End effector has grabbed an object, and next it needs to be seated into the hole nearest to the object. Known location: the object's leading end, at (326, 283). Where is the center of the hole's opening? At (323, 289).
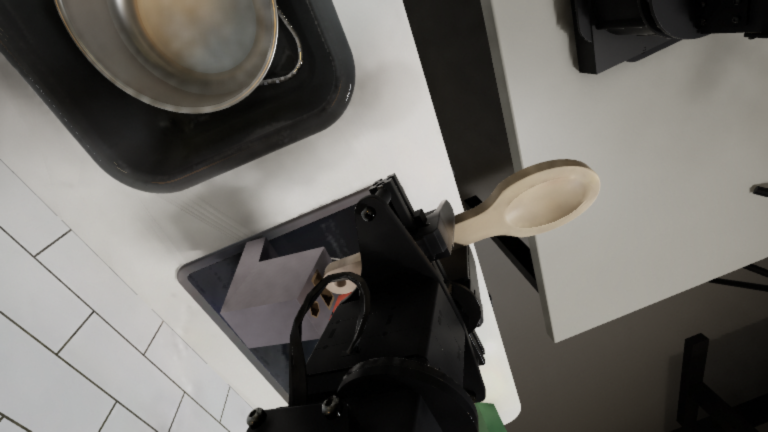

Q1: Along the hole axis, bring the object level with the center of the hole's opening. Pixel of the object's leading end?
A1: (322, 283)
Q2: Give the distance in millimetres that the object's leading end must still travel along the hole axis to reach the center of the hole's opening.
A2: 3 mm
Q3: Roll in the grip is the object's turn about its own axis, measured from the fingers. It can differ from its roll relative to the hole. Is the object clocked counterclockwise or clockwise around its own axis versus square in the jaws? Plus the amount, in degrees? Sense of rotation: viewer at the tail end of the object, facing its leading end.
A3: Counterclockwise, 11°
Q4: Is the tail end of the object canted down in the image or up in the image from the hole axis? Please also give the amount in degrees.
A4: Up, 9°
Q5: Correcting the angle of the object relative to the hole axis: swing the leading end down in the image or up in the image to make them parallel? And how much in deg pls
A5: Up, 9°
